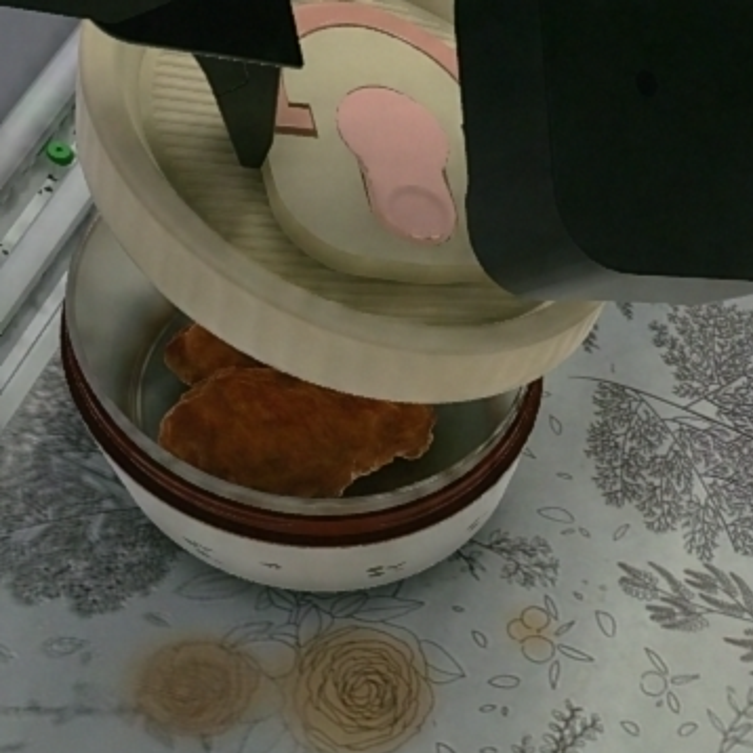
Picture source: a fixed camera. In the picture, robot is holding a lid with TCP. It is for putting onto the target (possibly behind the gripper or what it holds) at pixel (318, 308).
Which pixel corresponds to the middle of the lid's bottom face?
(375, 184)
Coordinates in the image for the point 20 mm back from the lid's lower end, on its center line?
(393, 125)
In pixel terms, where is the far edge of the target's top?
(315, 132)
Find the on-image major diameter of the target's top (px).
478 px
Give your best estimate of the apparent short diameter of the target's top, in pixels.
368 px
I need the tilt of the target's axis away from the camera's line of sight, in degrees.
33°
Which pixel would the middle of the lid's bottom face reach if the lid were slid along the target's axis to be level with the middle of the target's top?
(374, 267)
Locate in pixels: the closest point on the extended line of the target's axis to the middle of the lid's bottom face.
(313, 227)
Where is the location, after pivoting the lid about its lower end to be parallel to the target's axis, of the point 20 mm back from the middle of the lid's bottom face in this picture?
(376, 125)
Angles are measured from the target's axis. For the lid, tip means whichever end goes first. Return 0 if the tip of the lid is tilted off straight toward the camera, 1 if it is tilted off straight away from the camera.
0
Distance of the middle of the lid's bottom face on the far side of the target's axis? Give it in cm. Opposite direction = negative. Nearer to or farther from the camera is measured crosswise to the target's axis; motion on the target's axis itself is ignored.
1.38
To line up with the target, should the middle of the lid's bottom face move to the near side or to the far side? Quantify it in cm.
near side, 1.38 cm
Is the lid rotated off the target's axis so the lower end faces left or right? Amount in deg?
left, 11°
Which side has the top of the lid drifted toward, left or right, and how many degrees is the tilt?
Right, 11°
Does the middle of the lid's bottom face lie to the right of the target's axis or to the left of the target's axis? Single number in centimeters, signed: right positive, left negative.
1.36
